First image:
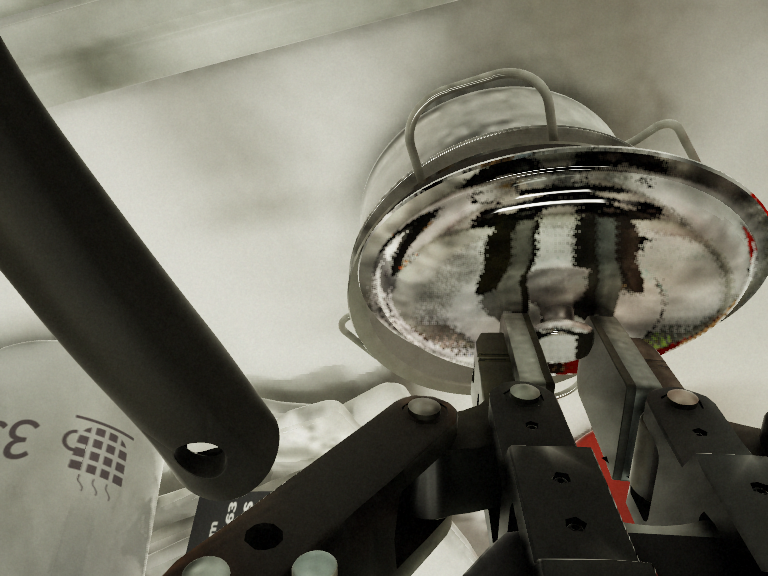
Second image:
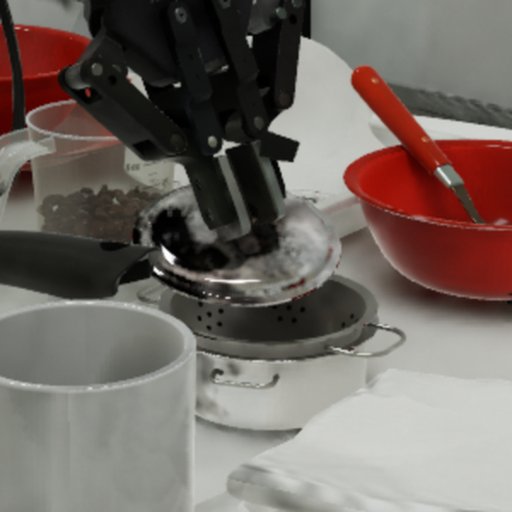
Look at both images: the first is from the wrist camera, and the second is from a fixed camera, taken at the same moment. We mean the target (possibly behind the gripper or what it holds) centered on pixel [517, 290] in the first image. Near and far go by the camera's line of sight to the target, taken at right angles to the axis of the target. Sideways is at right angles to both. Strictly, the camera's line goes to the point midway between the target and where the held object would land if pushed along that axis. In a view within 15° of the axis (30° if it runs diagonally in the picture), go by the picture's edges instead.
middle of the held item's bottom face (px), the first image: (553, 282)
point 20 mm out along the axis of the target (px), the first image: (533, 341)
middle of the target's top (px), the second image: (268, 302)
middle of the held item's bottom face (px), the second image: (237, 242)
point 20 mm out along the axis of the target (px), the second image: (269, 260)
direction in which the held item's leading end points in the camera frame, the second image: [-0.11, 0.86, 0.49]
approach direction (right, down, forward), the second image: [-0.03, 0.97, 0.23]
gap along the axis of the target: 22 mm
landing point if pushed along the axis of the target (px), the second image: (236, 287)
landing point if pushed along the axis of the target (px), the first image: (531, 226)
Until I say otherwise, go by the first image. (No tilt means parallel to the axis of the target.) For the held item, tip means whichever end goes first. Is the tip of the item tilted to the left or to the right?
The tip is tilted to the right.
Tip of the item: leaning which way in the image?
Right
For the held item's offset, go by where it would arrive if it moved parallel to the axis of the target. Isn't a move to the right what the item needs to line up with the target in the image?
No
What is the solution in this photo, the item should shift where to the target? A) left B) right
A
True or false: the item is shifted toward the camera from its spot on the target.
True
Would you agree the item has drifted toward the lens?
Yes
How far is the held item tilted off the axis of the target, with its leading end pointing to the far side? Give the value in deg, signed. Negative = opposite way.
-11
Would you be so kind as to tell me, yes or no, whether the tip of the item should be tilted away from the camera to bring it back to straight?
Yes
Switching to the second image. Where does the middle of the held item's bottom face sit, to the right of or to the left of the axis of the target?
left
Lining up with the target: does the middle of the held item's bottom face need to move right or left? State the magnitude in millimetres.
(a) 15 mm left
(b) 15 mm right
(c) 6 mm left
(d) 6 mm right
b
